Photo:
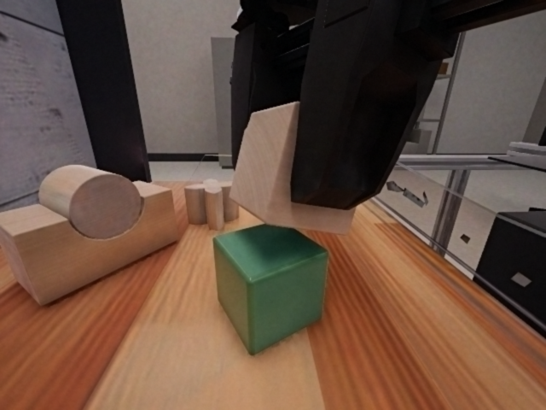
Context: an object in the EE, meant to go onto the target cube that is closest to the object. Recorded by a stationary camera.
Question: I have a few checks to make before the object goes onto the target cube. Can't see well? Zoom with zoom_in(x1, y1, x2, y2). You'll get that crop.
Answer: zoom_in(180, 120, 460, 400)
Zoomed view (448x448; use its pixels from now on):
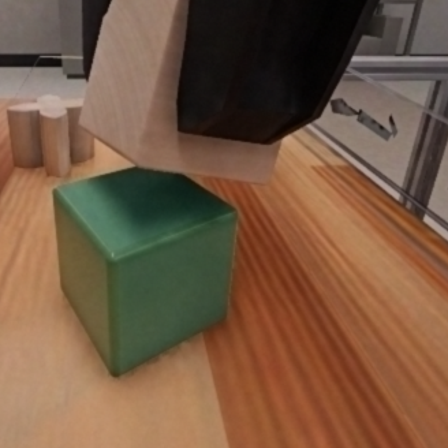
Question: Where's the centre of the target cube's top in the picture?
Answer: [141, 196]
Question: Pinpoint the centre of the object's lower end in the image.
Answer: [166, 155]
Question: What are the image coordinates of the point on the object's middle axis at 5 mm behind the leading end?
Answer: [172, 131]
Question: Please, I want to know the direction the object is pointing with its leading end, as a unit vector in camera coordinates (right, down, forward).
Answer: [-0.25, 0.96, 0.12]
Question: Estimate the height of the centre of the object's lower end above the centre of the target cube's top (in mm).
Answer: 8.8
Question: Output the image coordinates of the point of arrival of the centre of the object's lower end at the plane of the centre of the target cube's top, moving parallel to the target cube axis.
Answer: [164, 193]
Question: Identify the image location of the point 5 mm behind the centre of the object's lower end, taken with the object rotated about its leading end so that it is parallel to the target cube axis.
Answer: [166, 131]
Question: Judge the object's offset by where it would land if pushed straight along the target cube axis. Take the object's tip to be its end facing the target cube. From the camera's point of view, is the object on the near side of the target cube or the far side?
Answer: The far side.
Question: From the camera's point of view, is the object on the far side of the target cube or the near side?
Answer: The far side
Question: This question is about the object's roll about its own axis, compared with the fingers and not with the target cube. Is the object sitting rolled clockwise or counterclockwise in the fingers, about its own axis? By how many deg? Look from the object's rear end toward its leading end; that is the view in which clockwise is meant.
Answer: 6.9° clockwise
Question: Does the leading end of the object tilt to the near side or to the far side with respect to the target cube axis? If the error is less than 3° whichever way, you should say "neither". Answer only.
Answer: near side
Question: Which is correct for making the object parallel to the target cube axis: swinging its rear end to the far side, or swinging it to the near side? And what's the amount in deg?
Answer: 14.3° to the near side
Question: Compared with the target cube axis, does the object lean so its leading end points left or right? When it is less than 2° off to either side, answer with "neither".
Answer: left
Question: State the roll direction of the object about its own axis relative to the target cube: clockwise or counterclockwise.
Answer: clockwise
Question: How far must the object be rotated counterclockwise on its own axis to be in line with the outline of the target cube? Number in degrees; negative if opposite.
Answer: 6.0
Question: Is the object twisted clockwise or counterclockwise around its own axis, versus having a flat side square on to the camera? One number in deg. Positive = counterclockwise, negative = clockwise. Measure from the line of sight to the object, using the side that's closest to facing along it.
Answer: 32.6
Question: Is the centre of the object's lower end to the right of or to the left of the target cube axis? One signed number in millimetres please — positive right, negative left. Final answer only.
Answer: 4.9
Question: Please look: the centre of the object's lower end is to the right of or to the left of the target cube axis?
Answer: right
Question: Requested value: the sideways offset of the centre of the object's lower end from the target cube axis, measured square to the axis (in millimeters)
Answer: 5.2
